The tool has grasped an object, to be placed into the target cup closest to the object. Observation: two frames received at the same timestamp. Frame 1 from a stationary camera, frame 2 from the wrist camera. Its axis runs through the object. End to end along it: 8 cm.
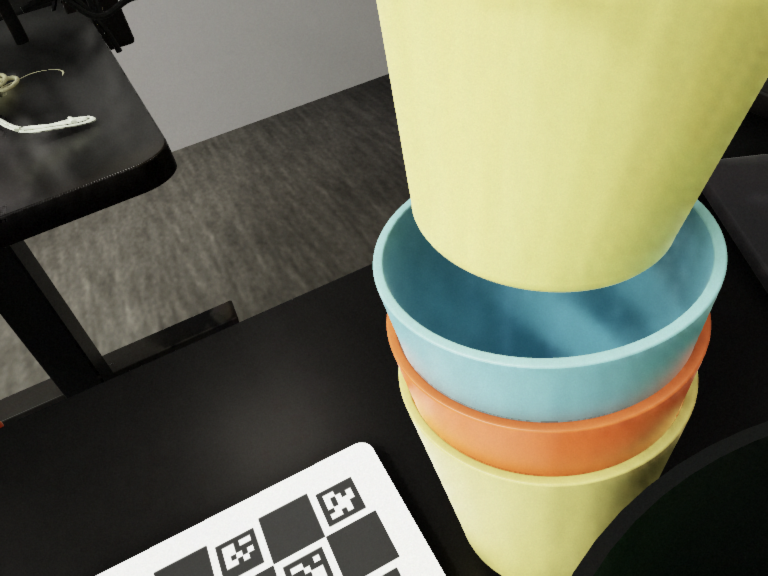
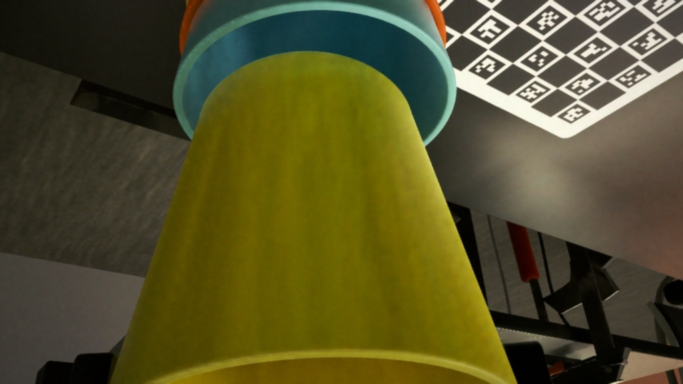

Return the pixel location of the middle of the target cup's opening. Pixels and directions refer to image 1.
(537, 239)

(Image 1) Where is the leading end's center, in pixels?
(538, 207)

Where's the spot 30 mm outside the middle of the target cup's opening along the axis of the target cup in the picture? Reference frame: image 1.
(536, 120)

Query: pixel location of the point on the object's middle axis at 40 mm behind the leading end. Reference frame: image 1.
(568, 30)

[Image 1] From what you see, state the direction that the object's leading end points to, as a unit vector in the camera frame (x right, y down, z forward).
[0.04, 0.71, 0.70]

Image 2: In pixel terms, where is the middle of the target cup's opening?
(317, 111)

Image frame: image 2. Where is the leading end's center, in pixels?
(306, 133)

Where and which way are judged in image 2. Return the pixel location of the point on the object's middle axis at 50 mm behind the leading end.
(311, 294)

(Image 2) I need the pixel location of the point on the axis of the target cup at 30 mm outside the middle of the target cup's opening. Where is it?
(321, 204)

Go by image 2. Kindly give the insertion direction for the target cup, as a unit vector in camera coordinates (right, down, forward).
[-0.06, -0.86, 0.50]

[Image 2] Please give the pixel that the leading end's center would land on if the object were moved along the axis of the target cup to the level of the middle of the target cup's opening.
(306, 113)

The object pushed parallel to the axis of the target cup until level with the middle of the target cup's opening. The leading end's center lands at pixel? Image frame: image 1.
(539, 231)

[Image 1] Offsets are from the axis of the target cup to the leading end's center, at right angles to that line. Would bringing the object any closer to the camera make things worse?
No

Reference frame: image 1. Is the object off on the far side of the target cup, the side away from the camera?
Yes

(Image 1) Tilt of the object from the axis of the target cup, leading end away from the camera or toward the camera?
Away

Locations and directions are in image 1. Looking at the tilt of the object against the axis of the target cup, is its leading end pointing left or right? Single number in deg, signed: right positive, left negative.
-8

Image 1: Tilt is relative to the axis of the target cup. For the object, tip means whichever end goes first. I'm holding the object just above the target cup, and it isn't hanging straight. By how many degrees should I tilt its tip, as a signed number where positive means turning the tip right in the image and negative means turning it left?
8°

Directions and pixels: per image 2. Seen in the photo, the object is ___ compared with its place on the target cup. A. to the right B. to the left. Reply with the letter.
B

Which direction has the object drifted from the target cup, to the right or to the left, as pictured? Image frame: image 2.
It has drifted to the left.

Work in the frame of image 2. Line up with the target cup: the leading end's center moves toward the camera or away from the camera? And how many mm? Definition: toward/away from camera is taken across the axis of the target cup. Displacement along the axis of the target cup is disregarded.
Toward, 0.7 mm

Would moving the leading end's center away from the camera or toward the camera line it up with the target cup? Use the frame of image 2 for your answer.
Toward
